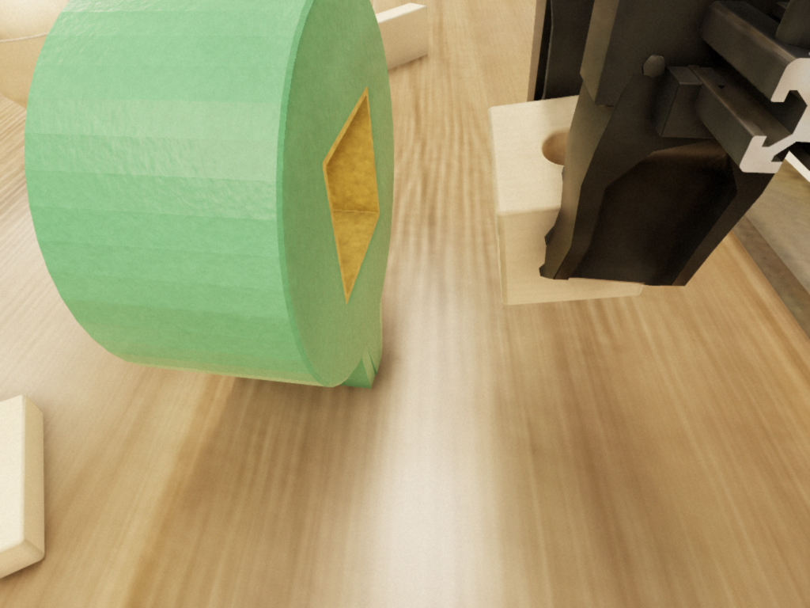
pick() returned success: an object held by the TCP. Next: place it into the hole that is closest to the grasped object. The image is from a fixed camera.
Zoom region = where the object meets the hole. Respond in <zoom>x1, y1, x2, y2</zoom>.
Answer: <zoom>330, 0, 700, 370</zoom>
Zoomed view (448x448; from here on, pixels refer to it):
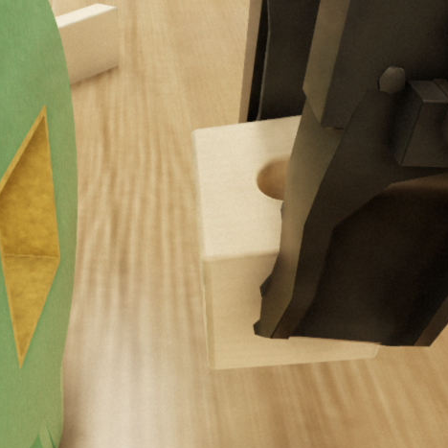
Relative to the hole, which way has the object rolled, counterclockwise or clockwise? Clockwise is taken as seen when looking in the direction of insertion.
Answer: Counterclockwise
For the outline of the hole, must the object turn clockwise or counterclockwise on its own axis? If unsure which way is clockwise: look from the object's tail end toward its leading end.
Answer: Clockwise
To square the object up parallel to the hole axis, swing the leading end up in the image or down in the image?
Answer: Up
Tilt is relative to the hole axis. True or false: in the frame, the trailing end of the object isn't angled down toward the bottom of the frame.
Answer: True
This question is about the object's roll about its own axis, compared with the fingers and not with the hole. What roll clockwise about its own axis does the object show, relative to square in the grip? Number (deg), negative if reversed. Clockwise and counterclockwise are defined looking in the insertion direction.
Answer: -14
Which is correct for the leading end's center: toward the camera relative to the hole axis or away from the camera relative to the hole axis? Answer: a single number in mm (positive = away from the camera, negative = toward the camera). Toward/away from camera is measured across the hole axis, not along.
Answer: 2.2
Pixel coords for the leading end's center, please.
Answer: x=198, y=253
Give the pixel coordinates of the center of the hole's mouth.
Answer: x=32, y=235
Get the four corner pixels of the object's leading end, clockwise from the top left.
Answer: x=189, y=128, x=200, y=259, x=208, y=371, x=197, y=249
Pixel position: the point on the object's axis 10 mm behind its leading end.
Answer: x=256, y=247
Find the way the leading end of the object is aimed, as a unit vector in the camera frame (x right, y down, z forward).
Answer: [-0.98, 0.08, 0.17]
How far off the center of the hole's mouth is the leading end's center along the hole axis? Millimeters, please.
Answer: 29.9 mm
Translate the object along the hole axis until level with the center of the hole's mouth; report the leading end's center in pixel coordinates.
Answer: x=35, y=244
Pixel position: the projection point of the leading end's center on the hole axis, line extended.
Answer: x=199, y=243
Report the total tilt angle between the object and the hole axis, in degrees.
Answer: 9
